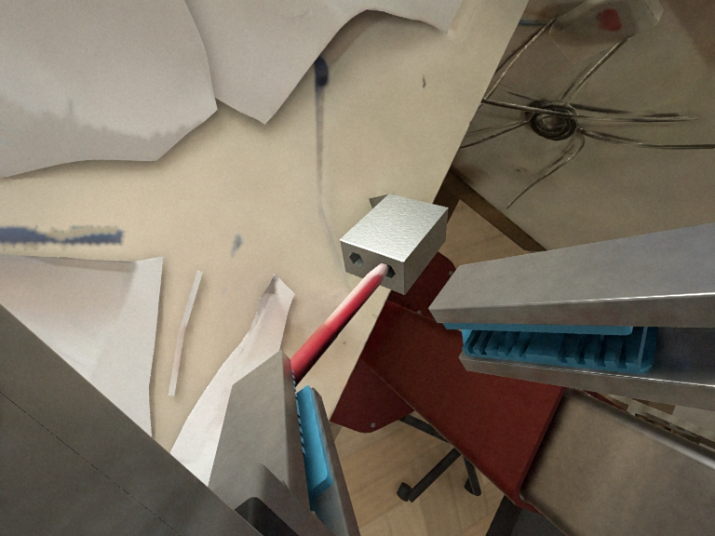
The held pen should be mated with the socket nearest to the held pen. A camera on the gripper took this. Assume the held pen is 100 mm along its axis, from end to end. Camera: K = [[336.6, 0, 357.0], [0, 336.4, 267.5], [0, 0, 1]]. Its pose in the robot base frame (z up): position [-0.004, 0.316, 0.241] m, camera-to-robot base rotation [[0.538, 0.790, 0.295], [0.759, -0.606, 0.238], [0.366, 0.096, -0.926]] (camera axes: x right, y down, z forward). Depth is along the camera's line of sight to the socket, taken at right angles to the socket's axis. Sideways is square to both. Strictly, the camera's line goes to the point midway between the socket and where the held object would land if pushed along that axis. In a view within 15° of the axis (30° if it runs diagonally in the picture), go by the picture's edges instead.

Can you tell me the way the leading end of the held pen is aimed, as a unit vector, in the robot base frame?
[0.00, 0.92, -0.39]
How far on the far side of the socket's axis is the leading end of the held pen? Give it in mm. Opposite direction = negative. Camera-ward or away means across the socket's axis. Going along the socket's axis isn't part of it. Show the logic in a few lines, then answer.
Leading end at [386, 264], socket at [387, 270]
Gap along the axis ≈ 2.1 mm
Pushed straight in, it lands at [388, 262]
Its miss has a component of 7.5 px to the near side
Scale that way ≈ 1.14 px/mm
Offset = 7.5 / 1.14 = 6.6 mm
Answer: -6.6
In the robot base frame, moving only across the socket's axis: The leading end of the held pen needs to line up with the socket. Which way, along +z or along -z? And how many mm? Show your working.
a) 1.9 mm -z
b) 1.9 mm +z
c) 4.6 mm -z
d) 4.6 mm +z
Move right ≈ 2.2 mm, along [0.90, 0.17, 0.40]
Move to the far side ≈ 6.6 mm, along [0.43, -0.34, -0.83]
z: 2.2 × 0.4 + 6.6 × -0.83 = -4.6 mm
Answer: c
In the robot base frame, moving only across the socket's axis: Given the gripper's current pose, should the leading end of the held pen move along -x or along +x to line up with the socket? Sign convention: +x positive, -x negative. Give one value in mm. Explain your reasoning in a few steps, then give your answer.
Move right ≈ 2.2 mm, along [0.90, 0.17, 0.40]
Move to the far side ≈ 6.6 mm, along [0.43, -0.34, -0.83]
x: 2.2 × 0.9 + 6.6 × 0.43 = 4.8 mm
Answer: +4.8
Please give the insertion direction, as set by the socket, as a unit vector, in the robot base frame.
[0.00, 0.92, -0.38]
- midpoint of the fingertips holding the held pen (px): [278, 393]
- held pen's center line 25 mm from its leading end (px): [361, 294]
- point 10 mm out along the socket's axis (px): [377, 281]
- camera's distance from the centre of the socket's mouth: 18.8 cm
